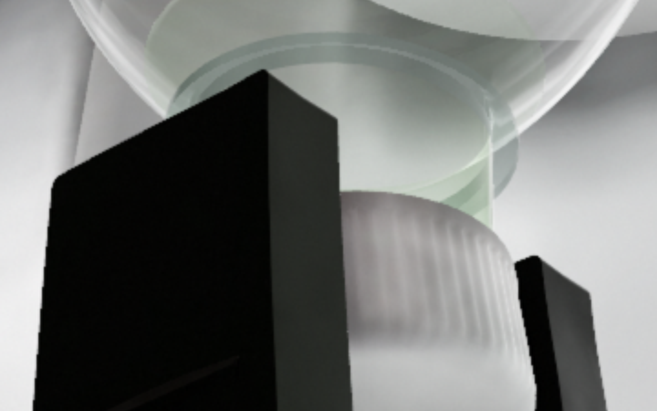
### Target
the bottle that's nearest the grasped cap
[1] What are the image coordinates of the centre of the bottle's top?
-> [338, 156]
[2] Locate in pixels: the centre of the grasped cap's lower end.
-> [331, 299]
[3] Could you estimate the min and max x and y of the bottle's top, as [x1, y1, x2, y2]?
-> [161, 47, 516, 246]
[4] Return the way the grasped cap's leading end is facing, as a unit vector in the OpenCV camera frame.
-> [-0.05, -0.77, 0.64]
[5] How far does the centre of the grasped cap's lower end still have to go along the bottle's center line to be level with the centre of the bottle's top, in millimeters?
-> 12.5 mm
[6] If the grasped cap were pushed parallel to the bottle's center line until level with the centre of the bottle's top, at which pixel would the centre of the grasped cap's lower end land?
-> [338, 159]
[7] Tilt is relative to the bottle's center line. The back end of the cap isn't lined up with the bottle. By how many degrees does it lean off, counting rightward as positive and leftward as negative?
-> +8°
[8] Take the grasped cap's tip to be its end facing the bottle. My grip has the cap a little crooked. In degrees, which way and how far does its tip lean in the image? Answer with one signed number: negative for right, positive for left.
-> 8°
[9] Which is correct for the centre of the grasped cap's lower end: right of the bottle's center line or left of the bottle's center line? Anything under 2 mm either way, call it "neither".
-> neither
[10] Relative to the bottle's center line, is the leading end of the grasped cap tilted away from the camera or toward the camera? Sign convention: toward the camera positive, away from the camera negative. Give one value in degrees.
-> -4
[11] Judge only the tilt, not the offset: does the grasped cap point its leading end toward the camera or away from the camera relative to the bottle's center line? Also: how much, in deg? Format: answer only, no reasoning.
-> away, 4°
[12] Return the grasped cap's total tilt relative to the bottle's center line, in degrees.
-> 9°
